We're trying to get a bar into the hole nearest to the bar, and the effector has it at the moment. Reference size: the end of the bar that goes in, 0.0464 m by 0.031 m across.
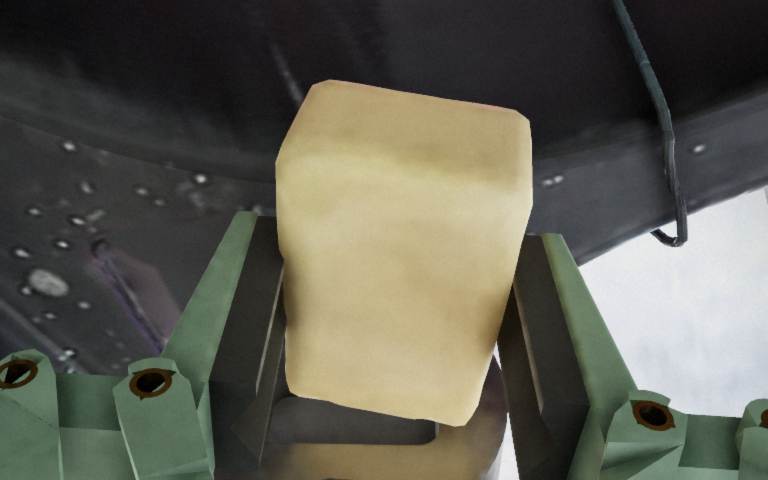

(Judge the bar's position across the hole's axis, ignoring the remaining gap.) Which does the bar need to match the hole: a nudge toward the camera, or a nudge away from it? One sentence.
It needs a nudge away from the camera.
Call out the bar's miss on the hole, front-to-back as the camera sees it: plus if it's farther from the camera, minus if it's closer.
-1 mm
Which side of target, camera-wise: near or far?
Near.
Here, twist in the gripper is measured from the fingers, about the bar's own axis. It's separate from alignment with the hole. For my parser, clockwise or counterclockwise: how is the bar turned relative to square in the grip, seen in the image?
clockwise
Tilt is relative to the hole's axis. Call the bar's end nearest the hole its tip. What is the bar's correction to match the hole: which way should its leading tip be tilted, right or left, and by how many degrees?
Right, 5.5 degrees
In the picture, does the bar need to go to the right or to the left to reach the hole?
It needs to go to the left.
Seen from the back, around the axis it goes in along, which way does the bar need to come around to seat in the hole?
Counterclockwise
